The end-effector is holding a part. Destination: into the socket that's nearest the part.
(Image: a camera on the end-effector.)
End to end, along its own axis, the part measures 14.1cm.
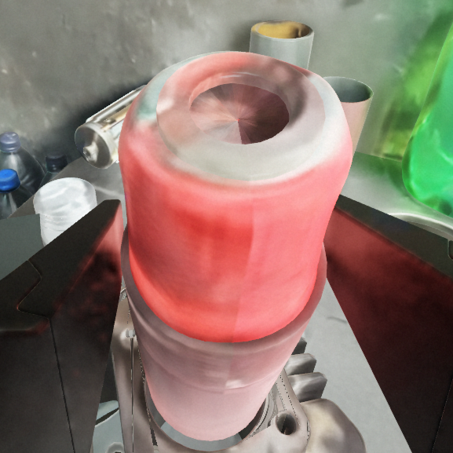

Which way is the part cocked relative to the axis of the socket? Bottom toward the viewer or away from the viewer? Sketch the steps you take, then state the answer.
If it were straight, the part would be seen about 29° from end-on
It's seen about 16° from end-on
Its upper end leans 29 - 16 = 13° toward the viewer, so its bottom points away from the viewer
So: away
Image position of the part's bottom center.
(206, 371)
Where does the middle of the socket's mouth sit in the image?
(204, 383)
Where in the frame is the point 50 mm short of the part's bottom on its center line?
(212, 322)
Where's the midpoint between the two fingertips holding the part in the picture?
(207, 215)
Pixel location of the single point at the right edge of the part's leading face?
(265, 379)
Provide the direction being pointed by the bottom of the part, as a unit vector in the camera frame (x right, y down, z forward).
[0.02, 0.67, 0.74]
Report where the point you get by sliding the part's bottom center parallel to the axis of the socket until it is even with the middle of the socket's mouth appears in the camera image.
(205, 383)
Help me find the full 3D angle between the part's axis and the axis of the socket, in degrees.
13 degrees
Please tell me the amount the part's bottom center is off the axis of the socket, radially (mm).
0.2 mm
